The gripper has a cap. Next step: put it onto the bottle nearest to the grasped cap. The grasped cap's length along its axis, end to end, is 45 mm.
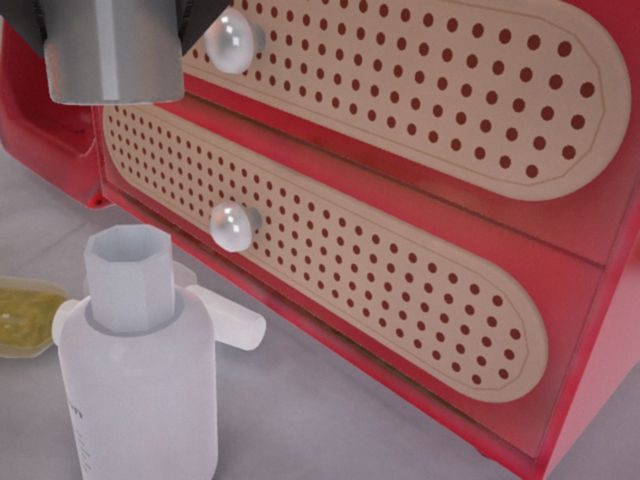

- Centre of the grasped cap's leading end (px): (120, 100)
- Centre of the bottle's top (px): (128, 243)
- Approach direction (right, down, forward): [-0.07, 0.86, 0.50]
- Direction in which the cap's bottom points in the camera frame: [0.00, 0.95, 0.30]
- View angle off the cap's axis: 86 degrees
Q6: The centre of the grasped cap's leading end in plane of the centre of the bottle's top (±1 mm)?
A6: No
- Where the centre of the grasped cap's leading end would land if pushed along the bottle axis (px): (136, 257)
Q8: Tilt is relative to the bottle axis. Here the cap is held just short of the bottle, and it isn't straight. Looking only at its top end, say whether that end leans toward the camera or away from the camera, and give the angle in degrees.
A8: Away from the camera, 13°
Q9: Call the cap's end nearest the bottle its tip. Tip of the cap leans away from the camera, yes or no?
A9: No
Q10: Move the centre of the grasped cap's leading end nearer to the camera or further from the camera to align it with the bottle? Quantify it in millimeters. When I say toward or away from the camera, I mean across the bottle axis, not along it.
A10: 6.3 mm further
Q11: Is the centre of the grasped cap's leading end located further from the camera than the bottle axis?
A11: No
